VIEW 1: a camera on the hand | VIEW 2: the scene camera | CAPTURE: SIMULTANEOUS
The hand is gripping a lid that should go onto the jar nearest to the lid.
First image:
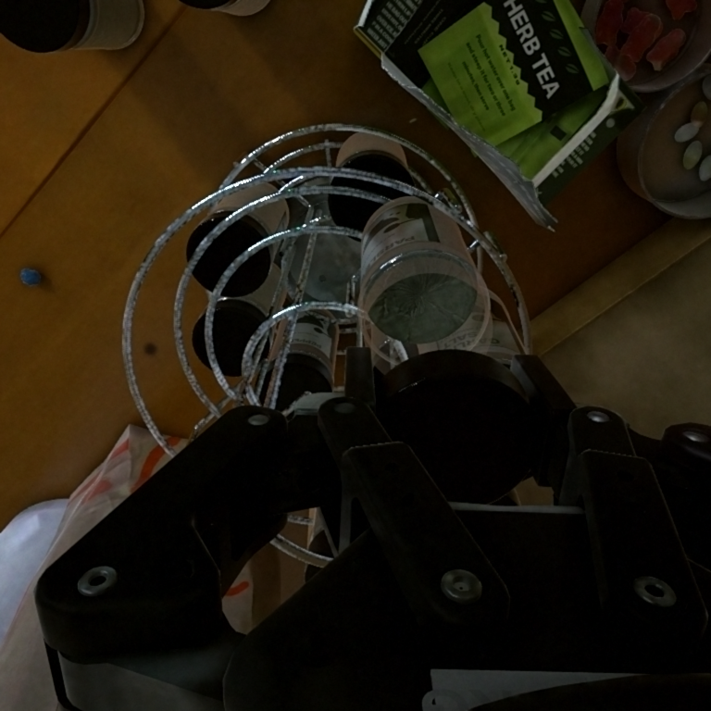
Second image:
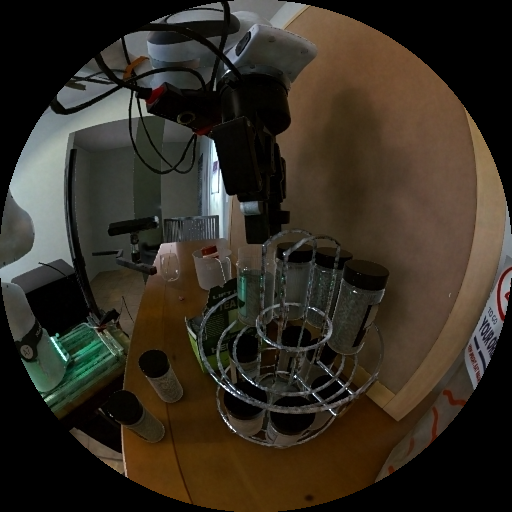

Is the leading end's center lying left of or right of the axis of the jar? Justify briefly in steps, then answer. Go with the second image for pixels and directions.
Leading end at [268, 221], jar at [256, 262]
Gap along the axis ≈ 44.6 mm
Pushed straight on, it lands at [266, 262]
Its miss has a component of 10.4 px right
Scale that way ≈ 0.92 px/mm
Offset = 10.4 / 0.92 = 11.3 mm
=> right
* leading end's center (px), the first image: [445, 420]
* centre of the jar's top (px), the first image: [424, 314]
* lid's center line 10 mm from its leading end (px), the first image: [450, 443]
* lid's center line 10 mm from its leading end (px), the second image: [268, 211]
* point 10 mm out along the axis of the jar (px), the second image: [256, 253]
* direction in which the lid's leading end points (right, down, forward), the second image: [-0.03, 0.95, 0.30]
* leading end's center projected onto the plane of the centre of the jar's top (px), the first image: [430, 344]
